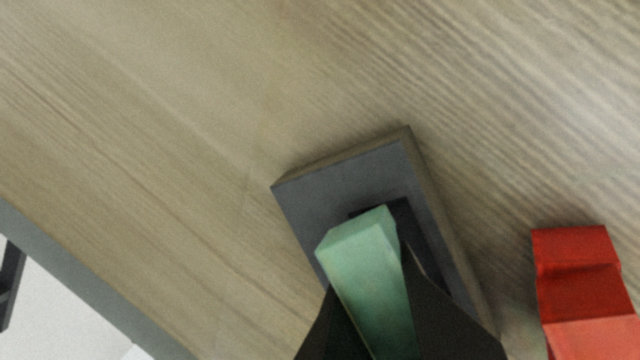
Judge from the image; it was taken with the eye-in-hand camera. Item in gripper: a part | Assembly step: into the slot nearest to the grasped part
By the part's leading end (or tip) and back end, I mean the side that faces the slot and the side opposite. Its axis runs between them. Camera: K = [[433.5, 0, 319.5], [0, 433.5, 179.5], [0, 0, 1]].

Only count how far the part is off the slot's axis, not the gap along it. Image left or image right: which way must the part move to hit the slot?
Image right
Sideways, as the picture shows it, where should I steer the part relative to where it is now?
Further right
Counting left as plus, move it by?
-3.9 mm
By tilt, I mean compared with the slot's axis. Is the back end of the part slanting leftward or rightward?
It slants rightward.
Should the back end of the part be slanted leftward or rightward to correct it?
It should be slanted leftward.
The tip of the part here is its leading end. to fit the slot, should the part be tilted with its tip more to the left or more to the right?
right
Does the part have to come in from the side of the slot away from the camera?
Yes
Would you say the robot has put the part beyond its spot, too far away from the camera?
Yes
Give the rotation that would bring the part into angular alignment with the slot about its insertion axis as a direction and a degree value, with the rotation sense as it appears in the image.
clockwise 6 deg
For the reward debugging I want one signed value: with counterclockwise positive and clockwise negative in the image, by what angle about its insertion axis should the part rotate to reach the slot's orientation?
-6°
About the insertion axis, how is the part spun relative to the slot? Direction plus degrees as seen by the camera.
CCW 6°
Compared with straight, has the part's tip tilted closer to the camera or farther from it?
Farther from the camera.
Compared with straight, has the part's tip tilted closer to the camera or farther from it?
Farther from the camera.
